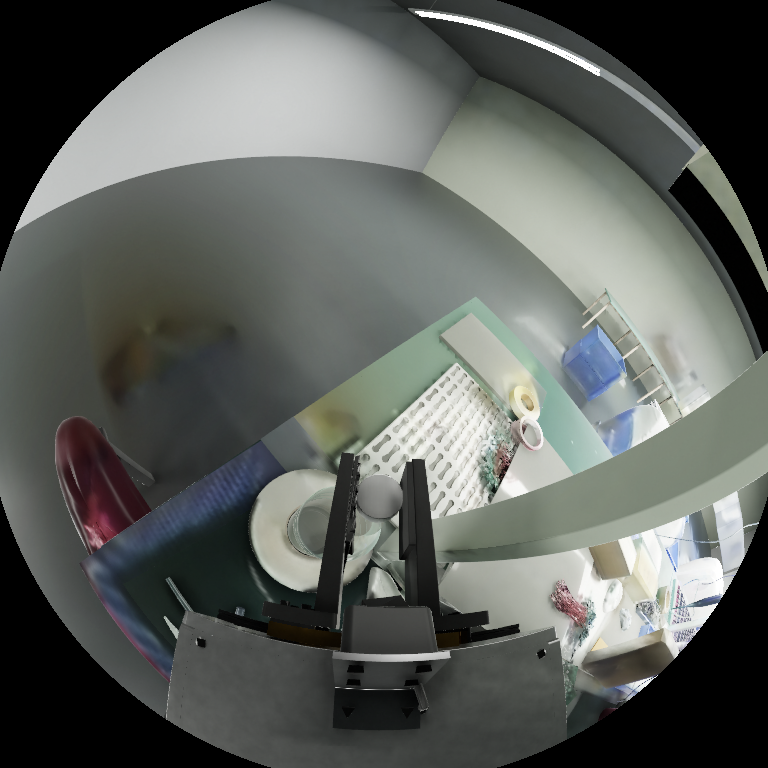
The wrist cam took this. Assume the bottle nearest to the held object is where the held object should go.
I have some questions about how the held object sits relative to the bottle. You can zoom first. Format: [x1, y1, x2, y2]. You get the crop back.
[310, 460, 420, 570]
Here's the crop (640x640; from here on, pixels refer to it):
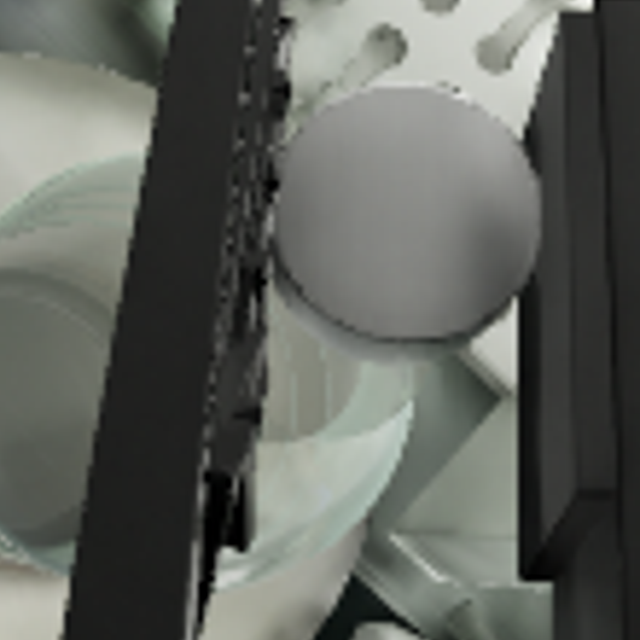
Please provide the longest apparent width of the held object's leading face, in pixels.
259 px
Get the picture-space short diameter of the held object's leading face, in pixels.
243 px
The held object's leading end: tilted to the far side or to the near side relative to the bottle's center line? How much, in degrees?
far side, 14°
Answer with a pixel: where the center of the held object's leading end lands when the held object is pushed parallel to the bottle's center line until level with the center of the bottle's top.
[367, 253]
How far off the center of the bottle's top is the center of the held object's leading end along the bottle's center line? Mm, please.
7.2 mm
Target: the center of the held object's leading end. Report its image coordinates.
[393, 242]
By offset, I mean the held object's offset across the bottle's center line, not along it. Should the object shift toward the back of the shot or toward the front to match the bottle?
Toward the front
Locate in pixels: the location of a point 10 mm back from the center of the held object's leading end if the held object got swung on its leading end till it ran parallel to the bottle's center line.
[433, 226]
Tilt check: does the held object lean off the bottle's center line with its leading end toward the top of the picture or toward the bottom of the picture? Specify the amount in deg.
down, 9°
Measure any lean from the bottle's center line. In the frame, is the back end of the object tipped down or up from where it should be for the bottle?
up
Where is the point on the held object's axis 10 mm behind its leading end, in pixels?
[403, 219]
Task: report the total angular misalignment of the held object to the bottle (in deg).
17°
